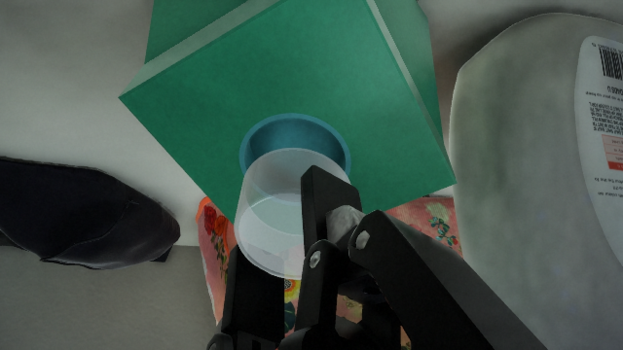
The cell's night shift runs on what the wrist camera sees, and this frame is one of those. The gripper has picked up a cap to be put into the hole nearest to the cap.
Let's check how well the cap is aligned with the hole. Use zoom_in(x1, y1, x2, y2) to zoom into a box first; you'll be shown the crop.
zoom_in(210, 20, 460, 270)
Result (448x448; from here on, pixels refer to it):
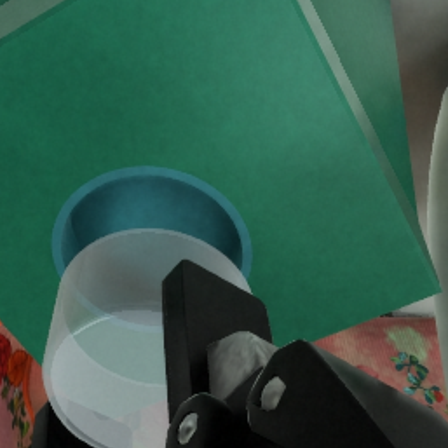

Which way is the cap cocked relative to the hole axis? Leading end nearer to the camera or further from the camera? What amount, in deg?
1 deg further

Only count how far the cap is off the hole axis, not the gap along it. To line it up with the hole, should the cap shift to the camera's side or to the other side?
the other side

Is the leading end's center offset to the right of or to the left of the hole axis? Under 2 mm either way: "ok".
right

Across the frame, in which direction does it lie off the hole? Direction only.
right

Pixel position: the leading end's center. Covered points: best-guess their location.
(156, 312)

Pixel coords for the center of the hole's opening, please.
(151, 255)

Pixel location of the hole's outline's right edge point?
(243, 265)

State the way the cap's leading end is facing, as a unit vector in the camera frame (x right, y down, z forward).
[0.06, -0.58, 0.81]

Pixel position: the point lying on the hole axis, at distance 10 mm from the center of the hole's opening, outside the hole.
(148, 278)

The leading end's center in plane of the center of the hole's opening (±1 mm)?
no

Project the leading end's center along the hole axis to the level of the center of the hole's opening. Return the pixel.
(163, 242)
